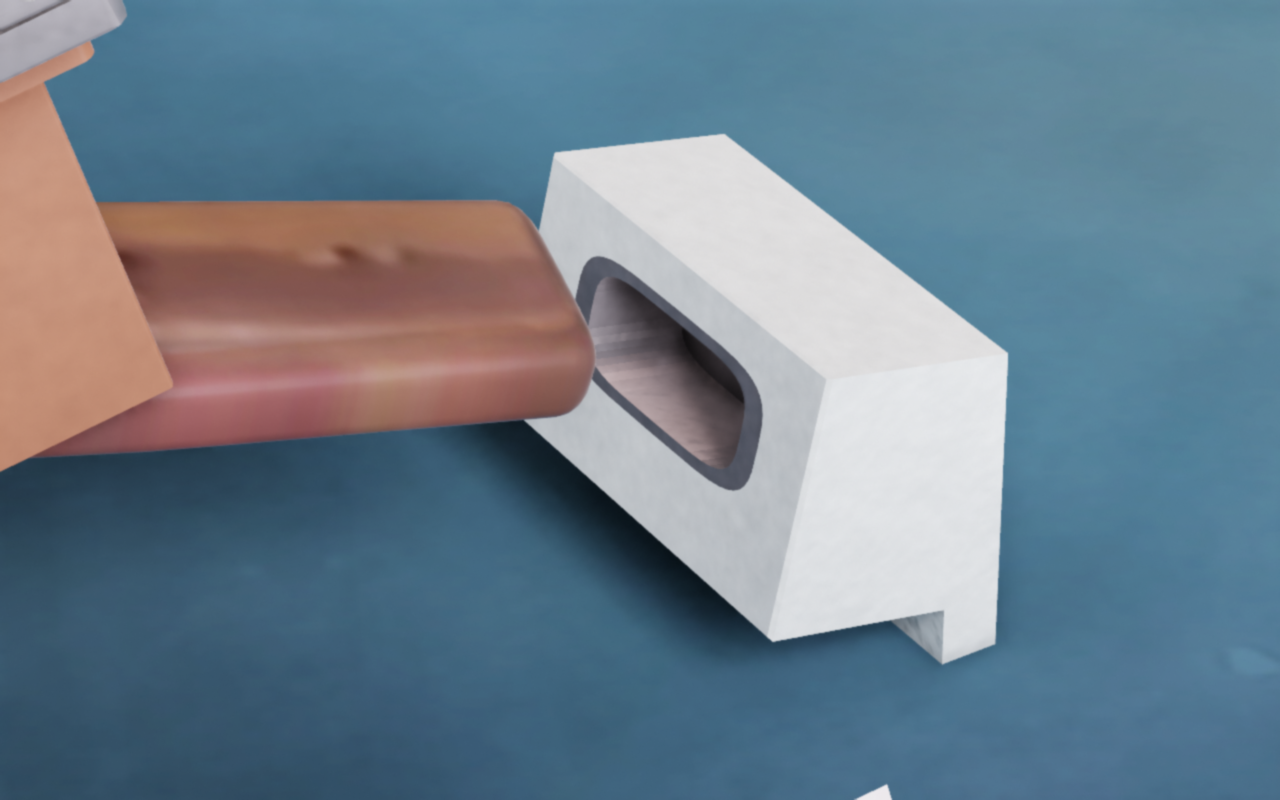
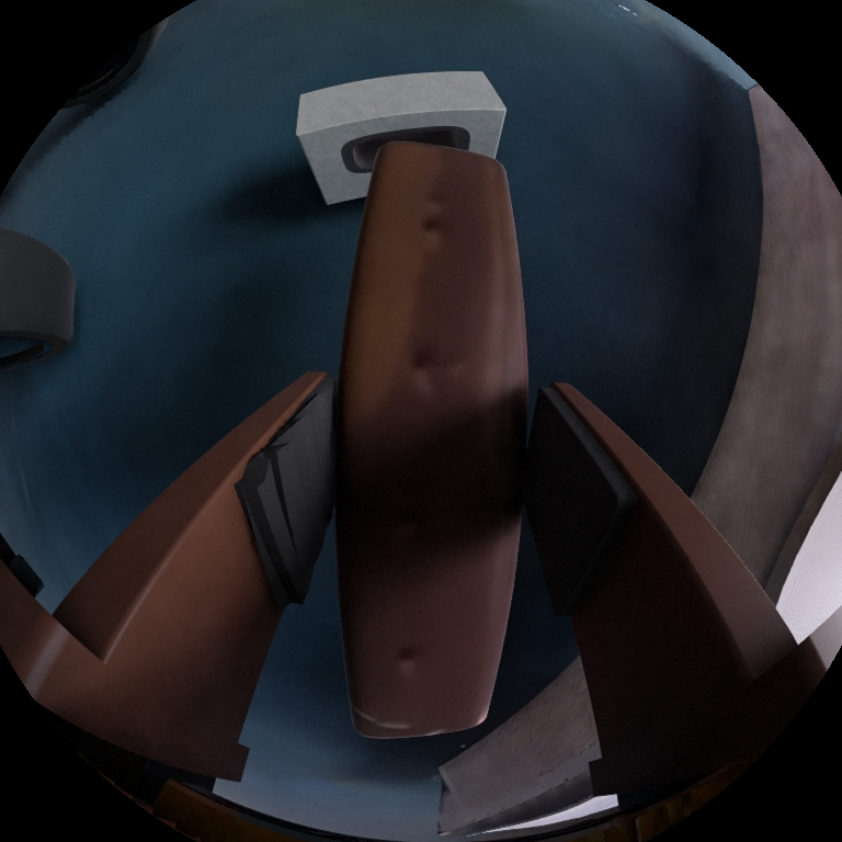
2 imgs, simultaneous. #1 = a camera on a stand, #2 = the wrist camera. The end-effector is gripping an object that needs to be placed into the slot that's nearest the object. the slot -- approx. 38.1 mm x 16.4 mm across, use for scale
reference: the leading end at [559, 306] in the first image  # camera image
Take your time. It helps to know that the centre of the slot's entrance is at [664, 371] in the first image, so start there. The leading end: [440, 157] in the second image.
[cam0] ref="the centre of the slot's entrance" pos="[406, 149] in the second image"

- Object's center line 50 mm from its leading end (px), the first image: [209, 320]
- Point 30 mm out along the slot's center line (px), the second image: [419, 205]
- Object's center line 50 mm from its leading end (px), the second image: [437, 316]
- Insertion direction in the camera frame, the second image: [-0.16, -0.99, 0.04]
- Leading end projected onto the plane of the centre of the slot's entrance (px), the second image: [425, 111]
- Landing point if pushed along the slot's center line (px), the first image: [715, 285]
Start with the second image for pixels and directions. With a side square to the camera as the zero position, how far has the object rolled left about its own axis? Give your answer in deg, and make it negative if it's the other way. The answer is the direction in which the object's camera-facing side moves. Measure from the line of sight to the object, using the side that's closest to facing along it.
-12.5
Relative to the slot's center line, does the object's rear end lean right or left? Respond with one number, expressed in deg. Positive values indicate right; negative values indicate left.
-11.5
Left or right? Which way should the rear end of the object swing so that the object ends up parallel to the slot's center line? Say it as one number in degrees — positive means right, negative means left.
11.5
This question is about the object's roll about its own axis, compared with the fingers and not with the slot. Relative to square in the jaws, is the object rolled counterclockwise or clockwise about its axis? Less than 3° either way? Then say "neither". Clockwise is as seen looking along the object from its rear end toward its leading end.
Clockwise
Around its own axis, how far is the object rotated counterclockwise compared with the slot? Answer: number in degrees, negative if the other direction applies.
-11.3
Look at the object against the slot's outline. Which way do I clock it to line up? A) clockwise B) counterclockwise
B
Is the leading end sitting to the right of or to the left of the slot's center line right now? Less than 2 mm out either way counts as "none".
Right
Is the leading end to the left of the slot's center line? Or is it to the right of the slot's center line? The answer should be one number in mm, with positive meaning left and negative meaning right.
-10
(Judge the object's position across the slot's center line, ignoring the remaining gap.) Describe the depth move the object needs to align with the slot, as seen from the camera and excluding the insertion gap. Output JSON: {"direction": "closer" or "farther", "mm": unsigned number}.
{"direction": "farther", "mm": 16}
